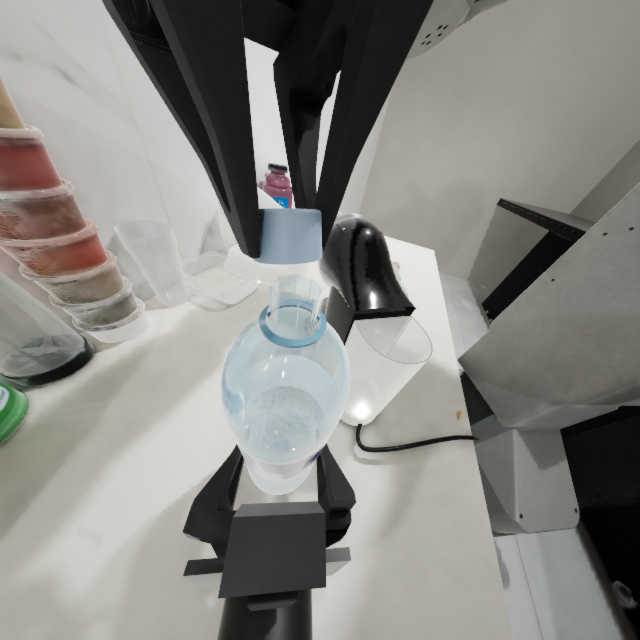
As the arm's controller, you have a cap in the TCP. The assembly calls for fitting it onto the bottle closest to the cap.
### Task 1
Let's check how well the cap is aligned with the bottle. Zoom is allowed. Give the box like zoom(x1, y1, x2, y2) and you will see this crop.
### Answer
zoom(210, 190, 340, 320)
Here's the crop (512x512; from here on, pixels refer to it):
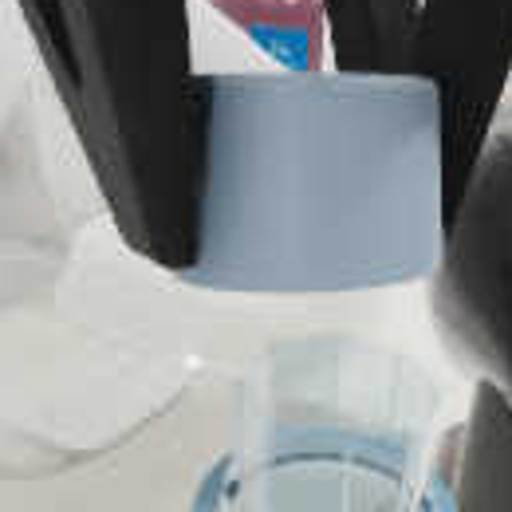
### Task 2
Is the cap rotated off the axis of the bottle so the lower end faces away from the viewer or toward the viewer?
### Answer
toward
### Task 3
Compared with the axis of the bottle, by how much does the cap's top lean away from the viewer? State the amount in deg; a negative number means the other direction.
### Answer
+15
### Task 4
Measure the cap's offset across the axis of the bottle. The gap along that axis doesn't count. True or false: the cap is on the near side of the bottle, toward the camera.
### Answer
False
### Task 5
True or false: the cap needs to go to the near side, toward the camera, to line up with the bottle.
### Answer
True
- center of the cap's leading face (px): [309, 265]
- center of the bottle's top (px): [341, 384]
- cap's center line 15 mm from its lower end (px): [297, 106]
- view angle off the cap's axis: 80°
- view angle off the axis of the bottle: 56°
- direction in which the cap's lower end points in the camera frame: [0.00, 0.88, 0.47]
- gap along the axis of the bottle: 9.0 mm
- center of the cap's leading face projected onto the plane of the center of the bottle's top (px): [305, 339]
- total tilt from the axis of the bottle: 17°
